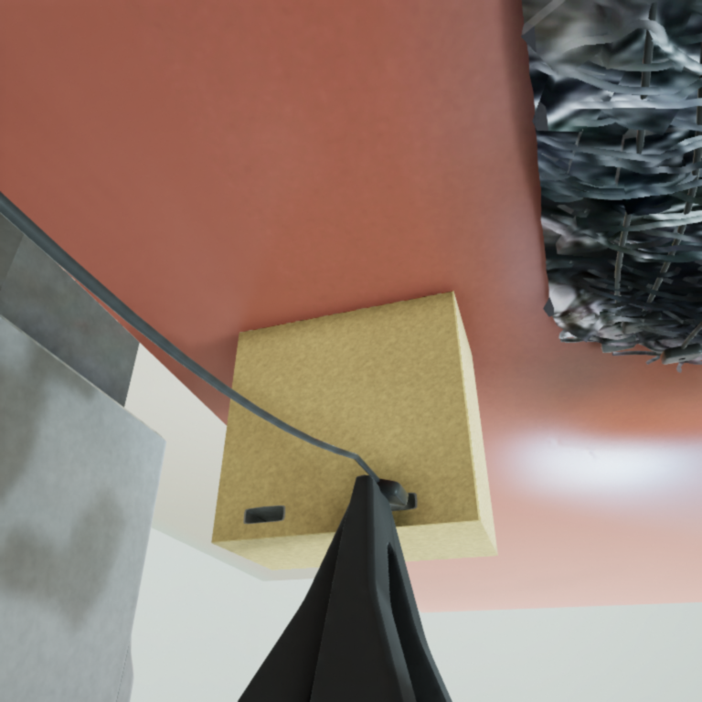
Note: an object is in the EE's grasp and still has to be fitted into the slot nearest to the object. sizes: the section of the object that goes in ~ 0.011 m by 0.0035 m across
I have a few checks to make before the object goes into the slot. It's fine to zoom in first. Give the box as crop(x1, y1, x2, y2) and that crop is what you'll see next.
crop(310, 440, 430, 560)
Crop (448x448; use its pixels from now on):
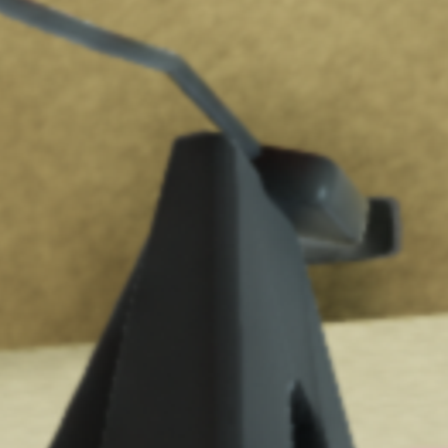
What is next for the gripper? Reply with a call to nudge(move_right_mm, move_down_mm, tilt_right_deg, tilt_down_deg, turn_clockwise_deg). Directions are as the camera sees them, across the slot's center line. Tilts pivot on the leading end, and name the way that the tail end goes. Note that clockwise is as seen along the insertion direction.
nudge(0.1, 0.1, 1, 0, -15)
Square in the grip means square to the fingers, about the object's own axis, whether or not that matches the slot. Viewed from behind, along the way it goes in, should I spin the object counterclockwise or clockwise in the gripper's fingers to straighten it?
counterclockwise
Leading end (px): [294, 214]
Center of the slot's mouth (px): [311, 232]
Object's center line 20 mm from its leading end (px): [203, 119]
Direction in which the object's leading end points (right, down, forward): [0.33, 0.50, 0.80]
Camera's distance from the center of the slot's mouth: 15.0 cm
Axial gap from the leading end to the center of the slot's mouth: 4.0 mm
